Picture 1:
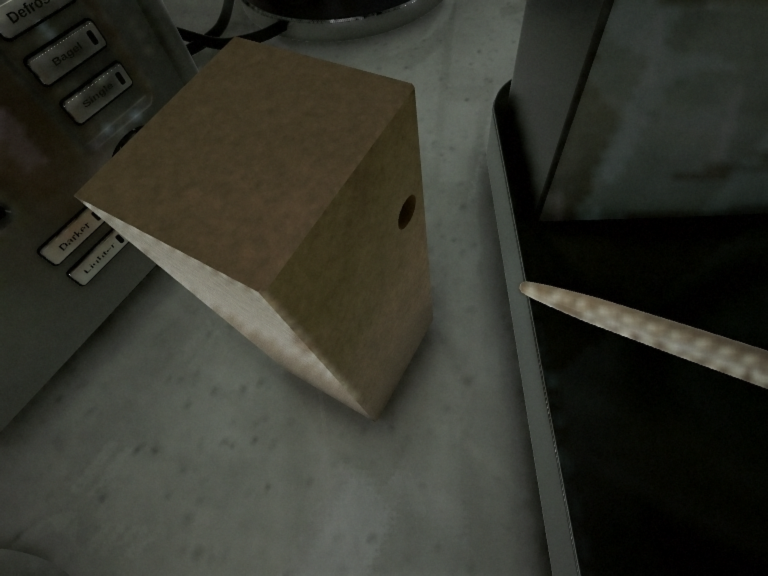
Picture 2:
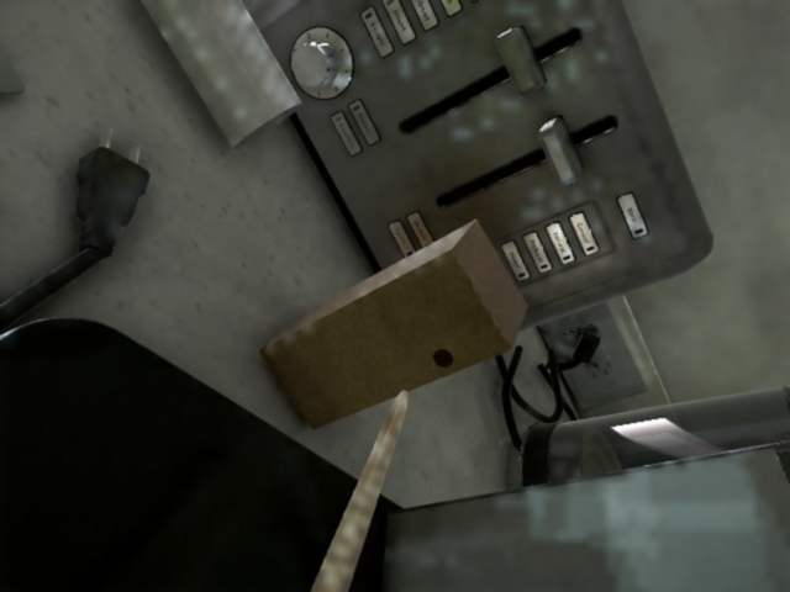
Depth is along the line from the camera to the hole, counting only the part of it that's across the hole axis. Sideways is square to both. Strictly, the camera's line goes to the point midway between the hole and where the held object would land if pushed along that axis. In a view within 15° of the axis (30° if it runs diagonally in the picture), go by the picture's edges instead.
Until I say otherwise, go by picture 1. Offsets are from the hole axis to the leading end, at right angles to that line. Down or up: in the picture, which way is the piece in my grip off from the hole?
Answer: down

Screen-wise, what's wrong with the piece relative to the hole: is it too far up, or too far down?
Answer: It's too far down on the screen.

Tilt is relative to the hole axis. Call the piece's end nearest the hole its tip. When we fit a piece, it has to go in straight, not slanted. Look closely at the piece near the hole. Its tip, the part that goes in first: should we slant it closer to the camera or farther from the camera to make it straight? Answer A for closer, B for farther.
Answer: A

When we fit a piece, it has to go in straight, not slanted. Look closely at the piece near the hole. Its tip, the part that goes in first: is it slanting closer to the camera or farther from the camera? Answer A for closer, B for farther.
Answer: B

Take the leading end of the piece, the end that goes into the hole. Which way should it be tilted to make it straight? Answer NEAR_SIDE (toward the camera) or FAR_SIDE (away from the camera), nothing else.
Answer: NEAR_SIDE

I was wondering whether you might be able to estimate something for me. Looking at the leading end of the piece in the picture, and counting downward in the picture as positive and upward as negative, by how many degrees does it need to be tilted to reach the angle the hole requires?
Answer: -4°

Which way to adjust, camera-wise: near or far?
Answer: Near.

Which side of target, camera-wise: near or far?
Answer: Far.

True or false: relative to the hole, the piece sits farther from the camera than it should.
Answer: True
